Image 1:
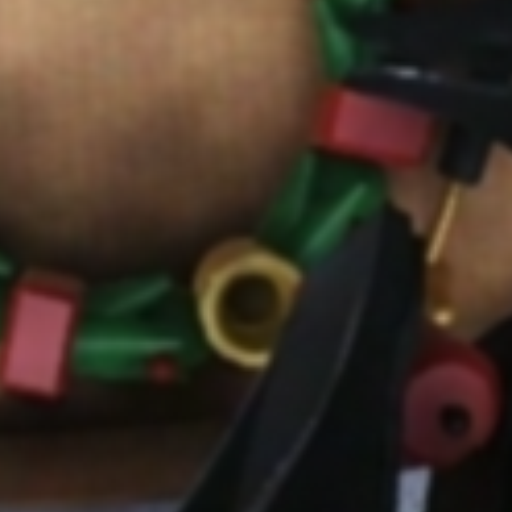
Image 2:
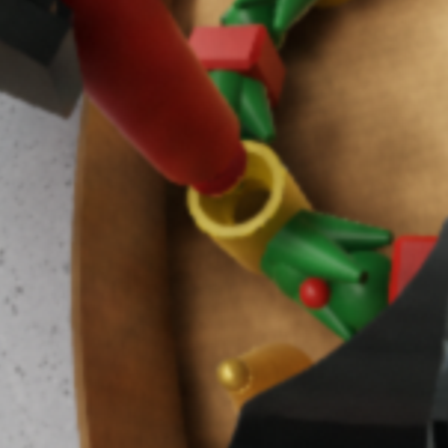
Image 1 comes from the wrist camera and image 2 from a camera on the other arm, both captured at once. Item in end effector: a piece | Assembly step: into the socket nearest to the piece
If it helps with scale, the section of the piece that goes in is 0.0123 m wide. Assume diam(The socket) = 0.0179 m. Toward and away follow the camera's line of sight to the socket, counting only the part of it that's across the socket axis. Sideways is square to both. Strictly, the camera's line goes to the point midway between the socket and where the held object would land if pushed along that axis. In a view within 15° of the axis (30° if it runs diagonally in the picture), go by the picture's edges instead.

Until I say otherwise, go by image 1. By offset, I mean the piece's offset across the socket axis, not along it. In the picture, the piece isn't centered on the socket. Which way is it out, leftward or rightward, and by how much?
Rightward, 9.2 mm
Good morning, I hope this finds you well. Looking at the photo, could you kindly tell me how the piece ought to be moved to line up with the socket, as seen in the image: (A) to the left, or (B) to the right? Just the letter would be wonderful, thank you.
A
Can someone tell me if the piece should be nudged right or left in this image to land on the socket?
It should be nudged left.
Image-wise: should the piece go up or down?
Down
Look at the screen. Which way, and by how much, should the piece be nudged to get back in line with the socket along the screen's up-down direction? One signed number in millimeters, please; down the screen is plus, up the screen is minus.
+6.9 mm
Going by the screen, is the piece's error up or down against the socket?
The error is up on the screen.
